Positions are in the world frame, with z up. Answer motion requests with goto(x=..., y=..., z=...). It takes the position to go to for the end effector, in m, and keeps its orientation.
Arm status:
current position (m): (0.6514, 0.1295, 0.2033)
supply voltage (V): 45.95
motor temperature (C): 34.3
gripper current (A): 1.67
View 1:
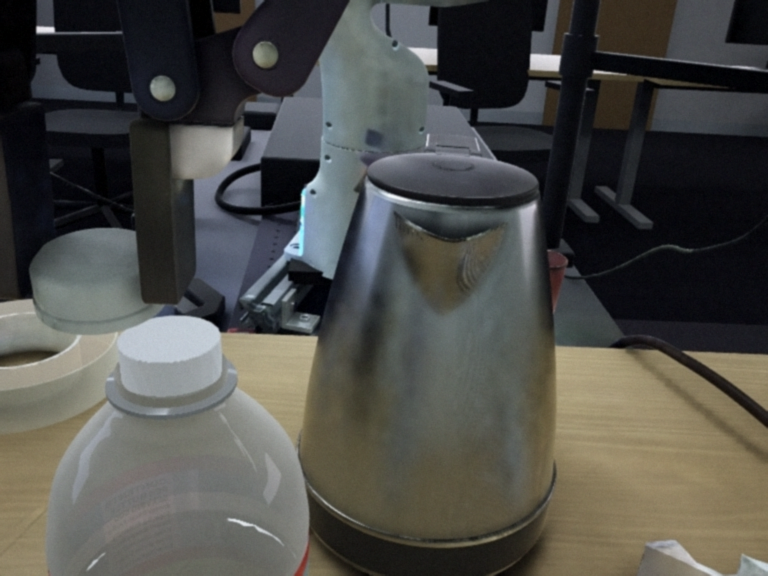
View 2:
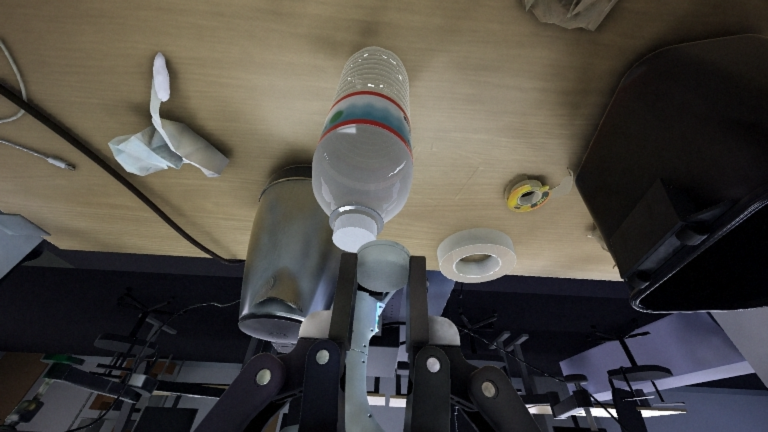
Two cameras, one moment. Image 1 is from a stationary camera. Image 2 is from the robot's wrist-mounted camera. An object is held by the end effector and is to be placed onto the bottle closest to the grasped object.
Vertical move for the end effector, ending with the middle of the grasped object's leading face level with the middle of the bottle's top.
goto(x=0.6514, y=0.1295, z=0.1966)
